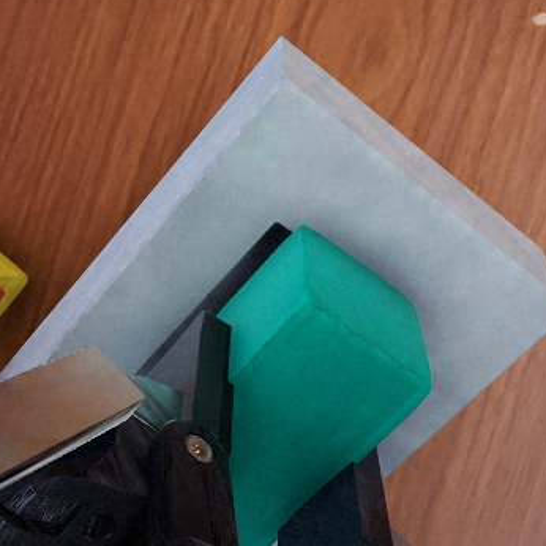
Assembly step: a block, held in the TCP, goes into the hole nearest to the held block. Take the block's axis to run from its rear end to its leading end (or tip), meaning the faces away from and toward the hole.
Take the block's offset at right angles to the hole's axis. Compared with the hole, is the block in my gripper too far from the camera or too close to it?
It's too close to the camera.
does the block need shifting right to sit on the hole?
no
